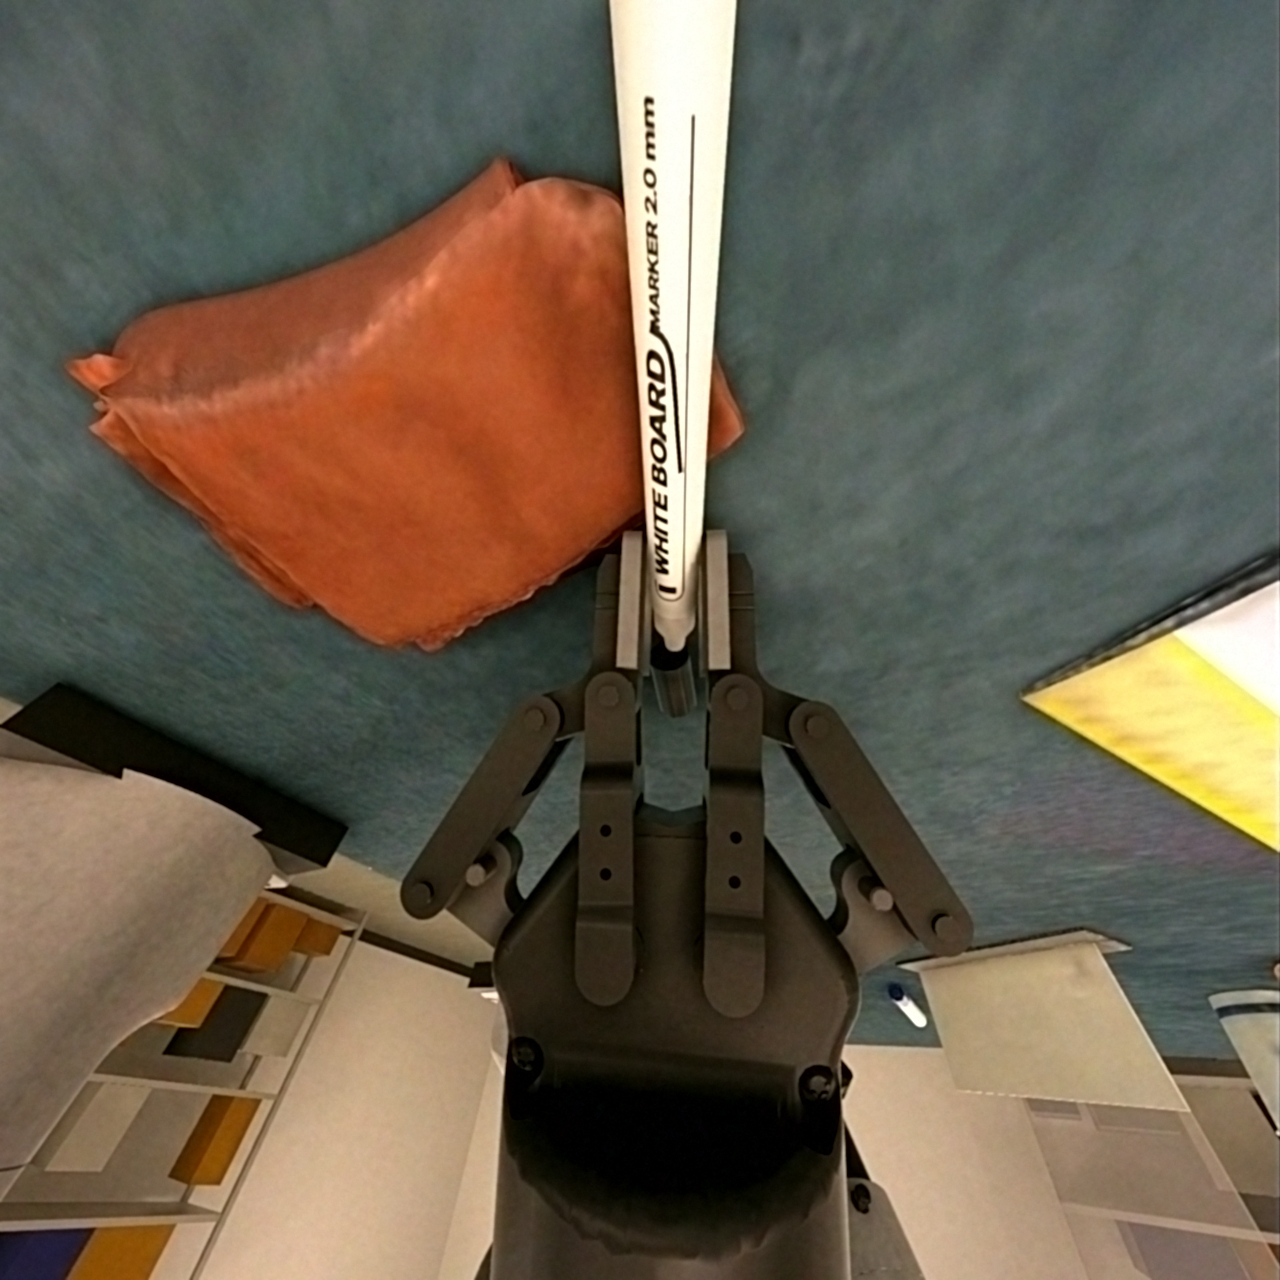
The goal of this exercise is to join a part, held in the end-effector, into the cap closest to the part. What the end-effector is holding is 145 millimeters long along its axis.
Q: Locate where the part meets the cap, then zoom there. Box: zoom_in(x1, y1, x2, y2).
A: zoom_in(610, 600, 740, 730)
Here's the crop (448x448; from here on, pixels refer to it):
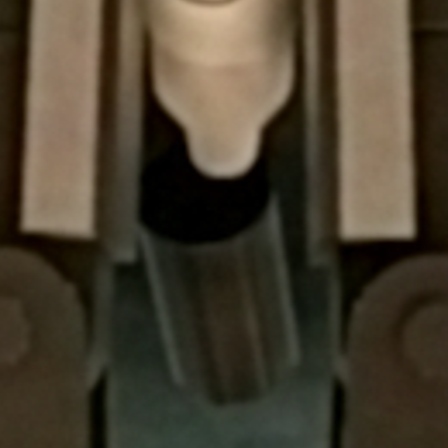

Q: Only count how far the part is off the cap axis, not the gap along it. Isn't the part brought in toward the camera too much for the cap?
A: Yes

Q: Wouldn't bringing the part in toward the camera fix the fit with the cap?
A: No

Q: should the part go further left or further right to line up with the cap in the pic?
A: further left

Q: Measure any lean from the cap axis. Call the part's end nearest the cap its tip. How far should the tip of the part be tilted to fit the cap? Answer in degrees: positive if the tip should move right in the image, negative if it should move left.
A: +6°

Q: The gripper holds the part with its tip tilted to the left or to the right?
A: The tip is tilted to the left.

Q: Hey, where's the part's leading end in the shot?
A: x=223, y=188

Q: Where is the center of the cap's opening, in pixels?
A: x=202, y=190

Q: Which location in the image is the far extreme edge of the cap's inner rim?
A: x=193, y=143

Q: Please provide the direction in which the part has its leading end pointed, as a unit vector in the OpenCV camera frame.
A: [0.06, 0.64, 0.77]

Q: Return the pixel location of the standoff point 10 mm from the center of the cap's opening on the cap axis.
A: x=189, y=128

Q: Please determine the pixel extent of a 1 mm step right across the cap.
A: 9.6

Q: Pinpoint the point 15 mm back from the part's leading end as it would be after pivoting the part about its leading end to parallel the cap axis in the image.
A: x=205, y=89

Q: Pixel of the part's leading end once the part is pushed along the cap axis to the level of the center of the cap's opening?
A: x=226, y=209
